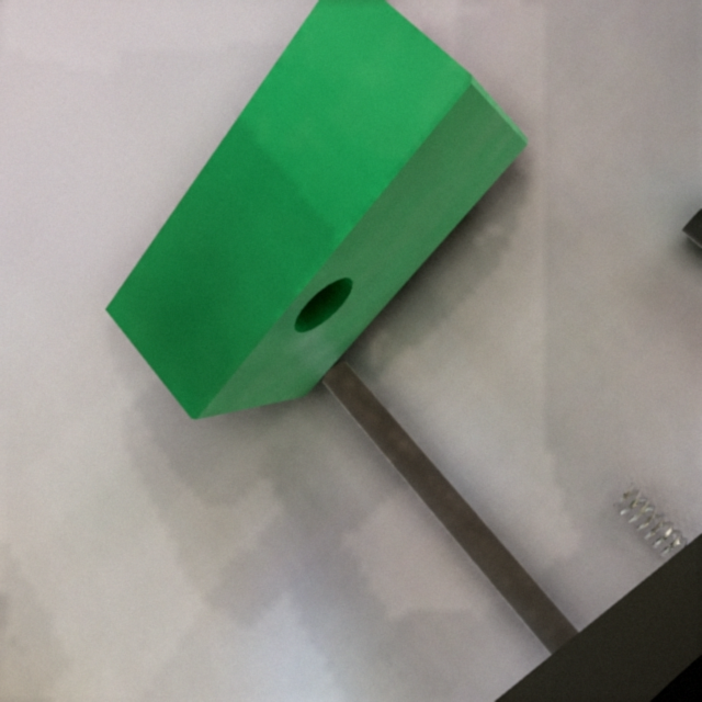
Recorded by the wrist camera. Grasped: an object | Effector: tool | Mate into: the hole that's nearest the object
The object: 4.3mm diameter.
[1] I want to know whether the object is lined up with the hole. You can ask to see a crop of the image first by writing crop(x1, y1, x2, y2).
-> crop(170, 230, 490, 550)
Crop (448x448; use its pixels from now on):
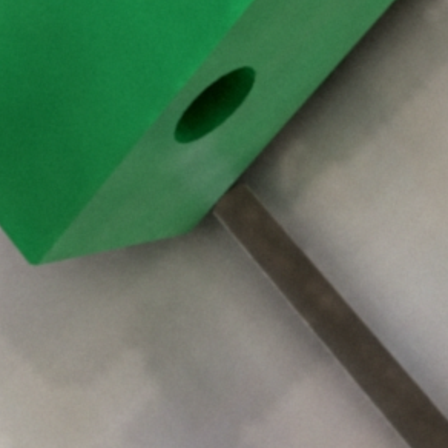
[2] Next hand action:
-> Swing the object's rear end 4° away from the viewer, pivoting on its leading end. Shift the object 5.1 mm to the right and 6.7 mm toward the viewer. Then guide it straight in.
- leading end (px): (230, 199)
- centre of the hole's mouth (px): (215, 105)
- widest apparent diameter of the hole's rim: 106 px
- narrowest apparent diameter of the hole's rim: 37 px
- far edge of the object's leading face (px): (235, 204)
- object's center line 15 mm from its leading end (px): (325, 311)
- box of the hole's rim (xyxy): [174, 66, 255, 143]
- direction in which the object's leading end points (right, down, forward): [-0.62, -0.71, 0.34]
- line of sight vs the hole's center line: 70°
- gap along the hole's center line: 6.1 mm
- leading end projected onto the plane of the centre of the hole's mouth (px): (193, 156)
